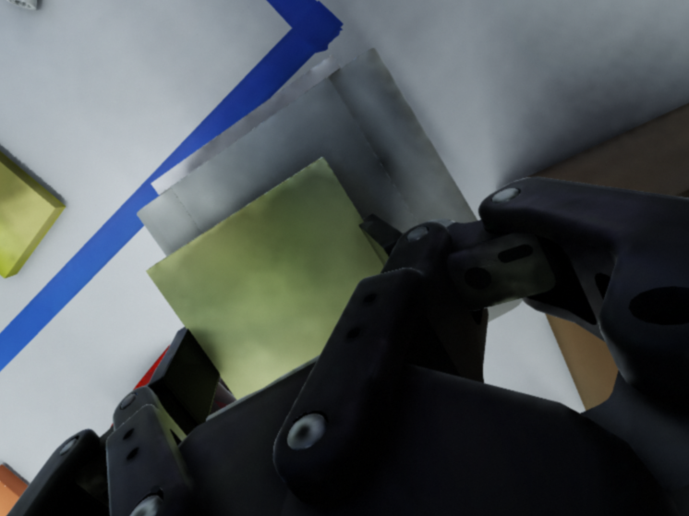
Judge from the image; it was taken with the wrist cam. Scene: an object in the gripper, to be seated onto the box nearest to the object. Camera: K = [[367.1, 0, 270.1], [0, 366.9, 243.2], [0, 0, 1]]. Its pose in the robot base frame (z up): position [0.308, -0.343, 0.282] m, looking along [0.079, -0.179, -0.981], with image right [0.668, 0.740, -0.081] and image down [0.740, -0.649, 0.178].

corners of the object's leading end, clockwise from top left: (155, 263), (324, 155), (427, 326), (259, 414)

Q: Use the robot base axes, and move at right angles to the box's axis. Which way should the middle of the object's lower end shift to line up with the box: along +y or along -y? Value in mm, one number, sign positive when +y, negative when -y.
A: 19.6
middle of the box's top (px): (320, 253)
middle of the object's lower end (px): (289, 294)

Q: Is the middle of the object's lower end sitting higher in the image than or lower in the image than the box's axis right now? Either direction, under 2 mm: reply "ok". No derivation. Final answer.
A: lower

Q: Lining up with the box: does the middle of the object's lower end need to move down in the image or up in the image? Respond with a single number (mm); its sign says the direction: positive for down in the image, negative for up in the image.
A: -15.8

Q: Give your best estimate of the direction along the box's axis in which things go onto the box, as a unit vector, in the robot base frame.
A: [0.00, 0.00, -1.00]
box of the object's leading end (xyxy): [155, 155, 427, 414]
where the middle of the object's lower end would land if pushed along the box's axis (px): (289, 290)
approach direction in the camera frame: [0.08, -0.18, 0.98]

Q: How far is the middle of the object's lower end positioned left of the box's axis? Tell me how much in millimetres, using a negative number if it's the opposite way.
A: 12.1

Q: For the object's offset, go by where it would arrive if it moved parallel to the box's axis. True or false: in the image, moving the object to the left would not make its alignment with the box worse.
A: False

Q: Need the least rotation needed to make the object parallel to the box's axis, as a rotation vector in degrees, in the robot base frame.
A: [-1, 0, 0]

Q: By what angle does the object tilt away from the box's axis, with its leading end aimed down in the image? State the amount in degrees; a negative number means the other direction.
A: 0
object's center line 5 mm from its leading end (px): (288, 298)

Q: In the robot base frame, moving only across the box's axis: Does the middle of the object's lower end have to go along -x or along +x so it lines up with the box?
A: -x

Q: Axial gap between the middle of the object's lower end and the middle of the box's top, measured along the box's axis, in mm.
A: Unclear when looking along the axis: roughly 0 to 11 mm. A side view would settle it.
